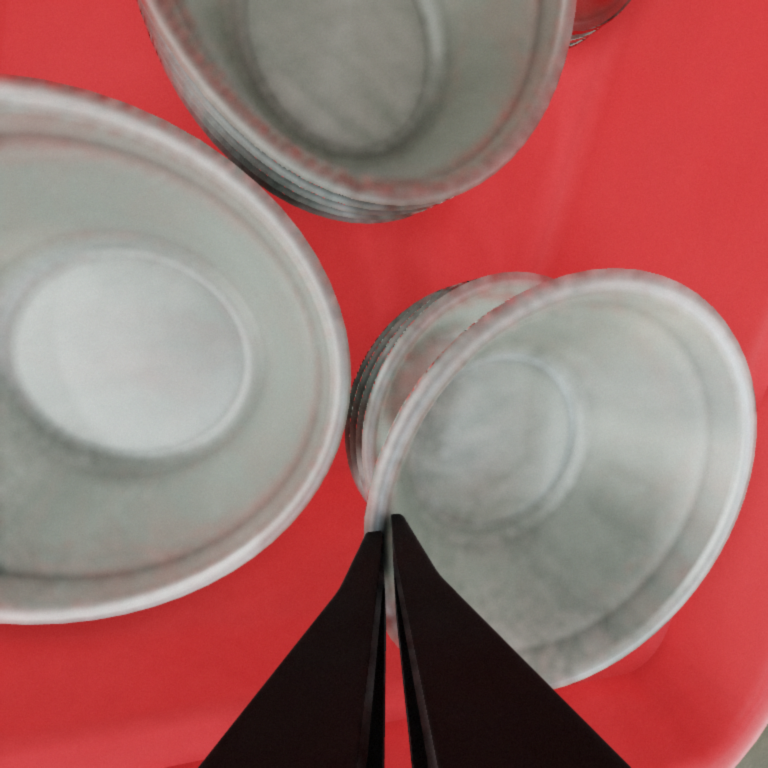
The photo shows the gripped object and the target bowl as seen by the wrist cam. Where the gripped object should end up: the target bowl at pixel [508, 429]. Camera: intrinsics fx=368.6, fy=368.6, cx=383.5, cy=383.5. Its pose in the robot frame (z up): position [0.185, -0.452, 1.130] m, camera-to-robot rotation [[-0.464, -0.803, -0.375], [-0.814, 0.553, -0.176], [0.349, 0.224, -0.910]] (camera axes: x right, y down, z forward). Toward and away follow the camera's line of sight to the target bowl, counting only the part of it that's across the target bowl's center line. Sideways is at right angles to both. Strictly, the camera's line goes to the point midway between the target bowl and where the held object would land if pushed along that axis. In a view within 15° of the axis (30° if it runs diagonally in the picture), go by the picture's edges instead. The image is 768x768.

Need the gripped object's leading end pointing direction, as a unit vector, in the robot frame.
[-0.05, -0.07, -1.00]
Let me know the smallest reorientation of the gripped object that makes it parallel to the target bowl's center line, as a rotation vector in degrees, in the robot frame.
[4, -3, 0]
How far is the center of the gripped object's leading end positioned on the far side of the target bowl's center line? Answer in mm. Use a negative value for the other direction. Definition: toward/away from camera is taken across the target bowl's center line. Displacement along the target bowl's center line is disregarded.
-8.1
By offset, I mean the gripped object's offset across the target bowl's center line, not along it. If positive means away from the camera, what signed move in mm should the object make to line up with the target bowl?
+8.1 mm
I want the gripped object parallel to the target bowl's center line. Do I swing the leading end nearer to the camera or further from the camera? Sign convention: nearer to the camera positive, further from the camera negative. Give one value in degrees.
+5
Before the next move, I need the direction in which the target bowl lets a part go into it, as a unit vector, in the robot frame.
[0.00, 0.00, -1.00]
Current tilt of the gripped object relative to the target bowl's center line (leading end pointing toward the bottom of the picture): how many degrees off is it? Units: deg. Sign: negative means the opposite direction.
-2
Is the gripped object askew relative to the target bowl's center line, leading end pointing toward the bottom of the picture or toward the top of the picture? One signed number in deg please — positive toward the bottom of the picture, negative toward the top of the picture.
-2
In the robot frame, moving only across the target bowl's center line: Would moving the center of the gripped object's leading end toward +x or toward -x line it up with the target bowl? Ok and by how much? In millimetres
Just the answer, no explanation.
2.6 mm -x
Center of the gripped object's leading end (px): (495, 444)
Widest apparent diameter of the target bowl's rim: 283 px
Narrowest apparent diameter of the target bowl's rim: 217 px
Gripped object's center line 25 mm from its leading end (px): (529, 467)
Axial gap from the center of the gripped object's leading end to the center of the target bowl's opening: 6.0 mm
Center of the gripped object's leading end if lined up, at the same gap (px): (516, 433)
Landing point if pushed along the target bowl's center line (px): (487, 439)
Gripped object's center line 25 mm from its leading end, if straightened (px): (533, 467)
